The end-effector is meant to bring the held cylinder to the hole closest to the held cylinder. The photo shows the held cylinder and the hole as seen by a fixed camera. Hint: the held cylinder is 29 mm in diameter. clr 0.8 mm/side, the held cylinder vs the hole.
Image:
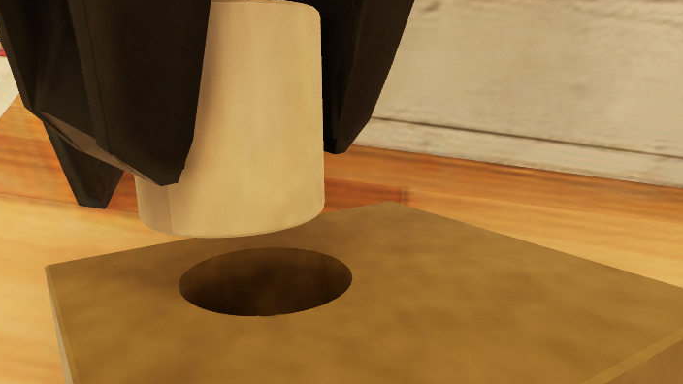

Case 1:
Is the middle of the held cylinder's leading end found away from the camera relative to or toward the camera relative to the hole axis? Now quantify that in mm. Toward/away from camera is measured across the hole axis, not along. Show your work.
Leading end at (234, 212), hole at (266, 276)
Gap along the axis ≈ 13.5 mm
Pushed straight in, it lands at (239, 289)
Its miss has a component of 11.6 px toward the camera
Scale that way ≈ 2.3 px/mm
Offset = 11.6 / 2.3 = 5.0 mm
Final answer: 5.0 mm toward
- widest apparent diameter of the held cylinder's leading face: 185 px
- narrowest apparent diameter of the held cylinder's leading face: 47 px
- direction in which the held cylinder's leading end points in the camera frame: [0.04, 0.96, 0.26]
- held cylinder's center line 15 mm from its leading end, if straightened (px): (228, 117)
